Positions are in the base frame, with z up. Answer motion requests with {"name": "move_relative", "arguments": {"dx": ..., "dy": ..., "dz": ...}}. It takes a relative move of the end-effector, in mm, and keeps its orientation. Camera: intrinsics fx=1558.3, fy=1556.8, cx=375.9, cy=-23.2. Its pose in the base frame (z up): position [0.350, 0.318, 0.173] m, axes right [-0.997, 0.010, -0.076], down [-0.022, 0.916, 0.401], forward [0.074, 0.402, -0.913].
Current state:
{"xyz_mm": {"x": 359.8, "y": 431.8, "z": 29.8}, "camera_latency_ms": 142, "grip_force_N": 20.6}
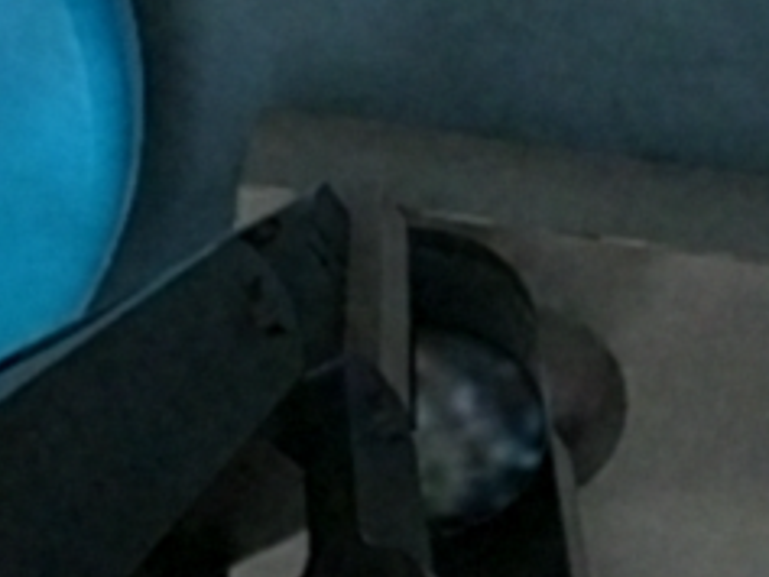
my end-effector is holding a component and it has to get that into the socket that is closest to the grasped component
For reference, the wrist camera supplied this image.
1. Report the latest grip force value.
20.6 N
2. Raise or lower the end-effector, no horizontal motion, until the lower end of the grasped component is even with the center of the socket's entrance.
{"name": "move_relative", "arguments": {"dx": 0.0, "dy": 0.0, "dz": -1.5}}
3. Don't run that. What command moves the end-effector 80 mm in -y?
{"name": "move_relative", "arguments": {"dx": 0.0, "dy": -80.0, "dz": 0.0}}
